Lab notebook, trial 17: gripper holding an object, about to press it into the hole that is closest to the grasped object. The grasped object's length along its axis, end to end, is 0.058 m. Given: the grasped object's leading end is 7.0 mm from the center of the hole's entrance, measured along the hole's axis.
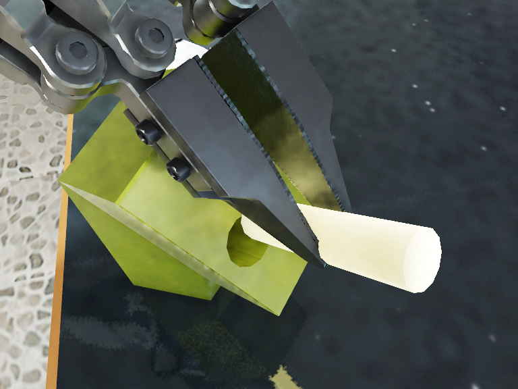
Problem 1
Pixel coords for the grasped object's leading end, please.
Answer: [258, 217]
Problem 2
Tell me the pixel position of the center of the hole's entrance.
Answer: [249, 239]
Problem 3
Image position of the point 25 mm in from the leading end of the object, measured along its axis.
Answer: [312, 231]
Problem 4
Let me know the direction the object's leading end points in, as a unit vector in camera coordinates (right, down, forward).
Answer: [-0.59, -0.11, 0.80]
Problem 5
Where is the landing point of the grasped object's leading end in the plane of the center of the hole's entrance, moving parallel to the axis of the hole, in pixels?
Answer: [245, 214]
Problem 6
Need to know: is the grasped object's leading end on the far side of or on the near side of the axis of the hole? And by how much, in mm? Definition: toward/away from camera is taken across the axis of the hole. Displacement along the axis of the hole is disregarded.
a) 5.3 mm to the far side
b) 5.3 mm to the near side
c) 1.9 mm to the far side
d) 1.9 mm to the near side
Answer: b
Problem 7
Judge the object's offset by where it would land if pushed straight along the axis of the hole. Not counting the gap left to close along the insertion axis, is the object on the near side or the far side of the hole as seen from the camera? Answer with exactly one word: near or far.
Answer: near
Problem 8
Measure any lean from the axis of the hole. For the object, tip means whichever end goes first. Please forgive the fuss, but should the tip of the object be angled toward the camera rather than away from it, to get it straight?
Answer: Yes
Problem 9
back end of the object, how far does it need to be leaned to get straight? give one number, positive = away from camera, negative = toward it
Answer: +5°
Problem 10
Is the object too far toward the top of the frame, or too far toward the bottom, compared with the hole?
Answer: Too far toward the top
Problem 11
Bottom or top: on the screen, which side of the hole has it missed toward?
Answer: top
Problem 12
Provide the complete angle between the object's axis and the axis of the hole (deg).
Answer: 6°
